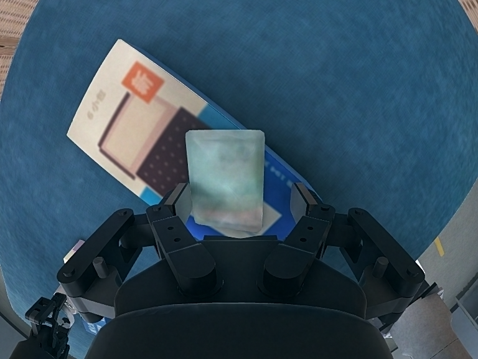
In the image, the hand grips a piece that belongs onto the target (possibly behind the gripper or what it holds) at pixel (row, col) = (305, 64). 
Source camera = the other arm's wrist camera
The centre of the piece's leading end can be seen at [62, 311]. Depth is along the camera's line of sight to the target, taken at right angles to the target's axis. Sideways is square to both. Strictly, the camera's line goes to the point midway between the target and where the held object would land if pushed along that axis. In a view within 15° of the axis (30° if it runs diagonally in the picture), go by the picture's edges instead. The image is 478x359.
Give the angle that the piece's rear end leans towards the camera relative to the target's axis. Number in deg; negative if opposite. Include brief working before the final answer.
If it were straight, the piece would be seen about 71° from end-on
It's seen about 62° from end-on
Its rear end leans 71 - 62 = 9° towards the camera, so its leading end points away from the camera
So: +9
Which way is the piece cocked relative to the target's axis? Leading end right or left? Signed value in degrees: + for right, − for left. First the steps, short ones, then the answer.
Leading end at [62, 311]
10 mm back along its center line: [59, 314]
If it were straight, that would be at [59, 315]
The difference has a component of 1.1 px left
At about 0.58 px/mm, that's 1.1 / 0.58 = 1.9 mm
Its rear end leans asin(1.9 / 10) = 11° that way, so its leading end points right
So: +11
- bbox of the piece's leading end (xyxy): [50, 297, 74, 323]
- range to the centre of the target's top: 45.8 cm
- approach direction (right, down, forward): [-0.01, -0.35, 0.94]
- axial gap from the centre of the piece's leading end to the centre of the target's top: 14.8 mm
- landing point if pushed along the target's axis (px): [65, 305]
